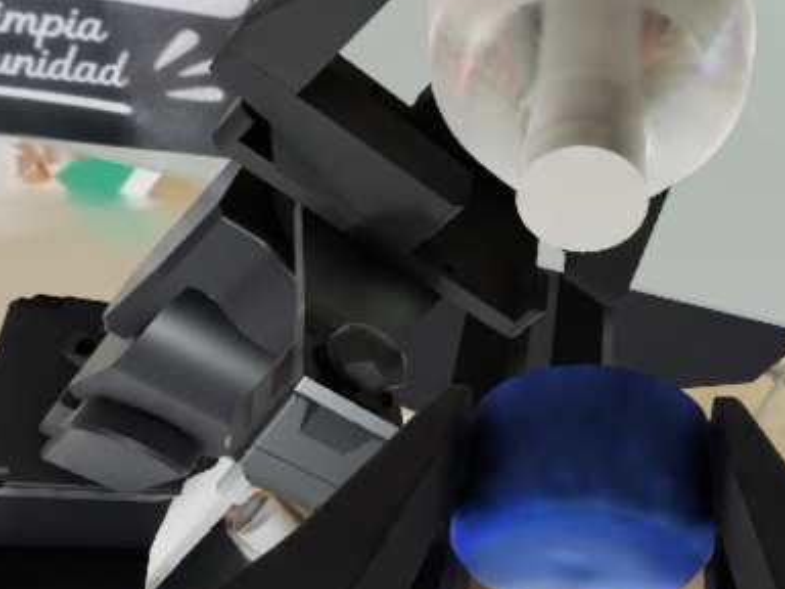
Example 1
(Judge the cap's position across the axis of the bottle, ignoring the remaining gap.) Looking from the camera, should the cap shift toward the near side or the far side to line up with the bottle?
Far side
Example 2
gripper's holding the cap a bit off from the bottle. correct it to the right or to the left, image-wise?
to the left
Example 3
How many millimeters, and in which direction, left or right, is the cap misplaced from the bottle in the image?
3.1 mm, right
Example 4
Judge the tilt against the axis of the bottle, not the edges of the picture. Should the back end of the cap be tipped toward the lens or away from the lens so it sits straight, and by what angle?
Toward the lens, 9°
